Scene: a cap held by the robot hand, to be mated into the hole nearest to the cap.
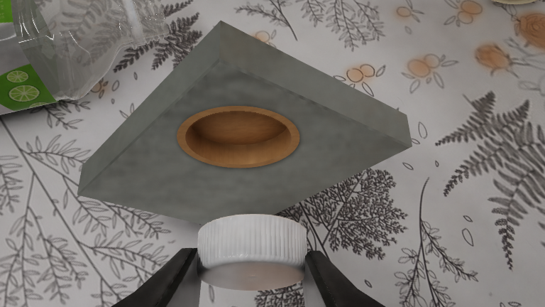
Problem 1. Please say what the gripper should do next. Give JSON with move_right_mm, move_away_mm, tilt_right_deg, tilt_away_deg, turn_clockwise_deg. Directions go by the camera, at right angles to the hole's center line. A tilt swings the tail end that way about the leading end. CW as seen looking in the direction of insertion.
{"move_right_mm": -4.4, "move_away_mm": -8.3, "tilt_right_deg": 0, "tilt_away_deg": 1, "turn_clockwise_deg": 0}
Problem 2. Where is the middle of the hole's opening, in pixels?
(238, 140)
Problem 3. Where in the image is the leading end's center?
(252, 234)
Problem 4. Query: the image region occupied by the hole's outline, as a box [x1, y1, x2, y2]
[185, 111, 291, 164]
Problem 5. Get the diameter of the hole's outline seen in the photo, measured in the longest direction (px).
106
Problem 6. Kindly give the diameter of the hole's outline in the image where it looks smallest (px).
53
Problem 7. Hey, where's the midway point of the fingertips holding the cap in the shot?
(252, 244)
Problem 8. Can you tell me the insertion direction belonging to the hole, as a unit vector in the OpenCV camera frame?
[-0.02, -0.88, 0.48]
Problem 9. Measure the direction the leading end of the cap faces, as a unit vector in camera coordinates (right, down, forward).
[-0.02, -0.87, 0.50]
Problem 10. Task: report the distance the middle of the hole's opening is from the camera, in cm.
15.8 cm
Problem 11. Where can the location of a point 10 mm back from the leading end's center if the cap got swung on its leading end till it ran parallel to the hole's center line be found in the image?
(252, 267)
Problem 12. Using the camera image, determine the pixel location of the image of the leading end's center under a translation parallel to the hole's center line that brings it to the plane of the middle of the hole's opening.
(252, 152)
